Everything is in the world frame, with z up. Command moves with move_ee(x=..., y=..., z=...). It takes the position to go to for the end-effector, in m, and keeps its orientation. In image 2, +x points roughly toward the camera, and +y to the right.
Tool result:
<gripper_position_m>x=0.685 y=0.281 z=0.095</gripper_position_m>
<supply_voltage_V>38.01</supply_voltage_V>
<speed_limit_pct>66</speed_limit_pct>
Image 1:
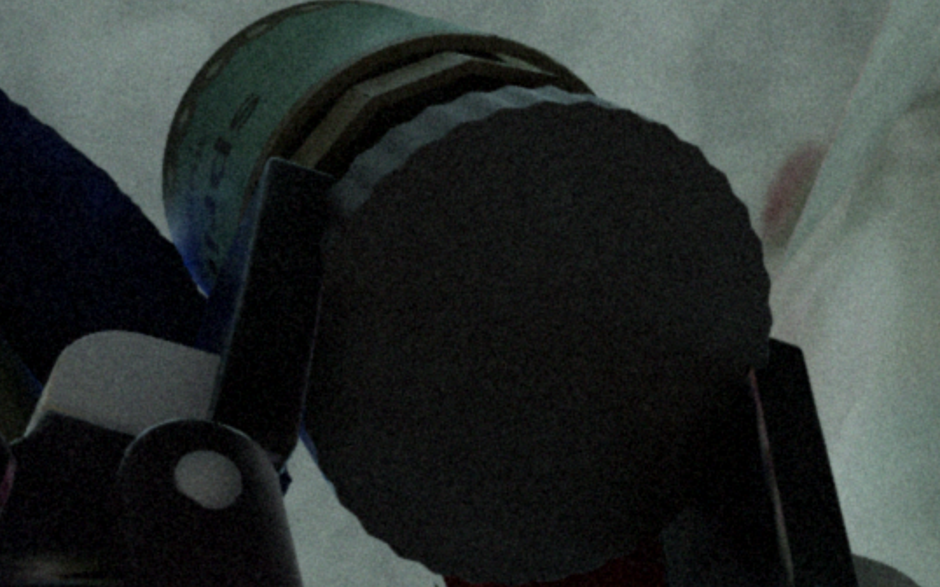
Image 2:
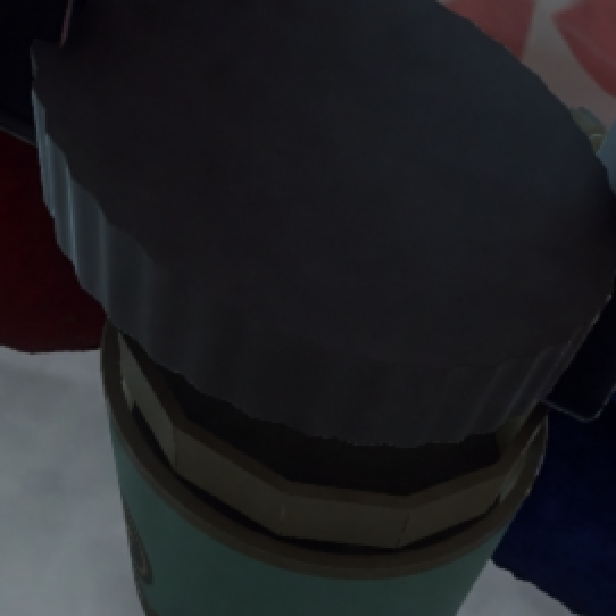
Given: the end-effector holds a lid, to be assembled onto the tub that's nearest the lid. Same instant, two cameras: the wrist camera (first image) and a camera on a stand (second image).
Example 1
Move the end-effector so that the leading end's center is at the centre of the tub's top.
move_ee(x=0.689, y=0.284, z=0.088)

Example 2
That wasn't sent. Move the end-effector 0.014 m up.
move_ee(x=0.685, y=0.281, z=0.109)
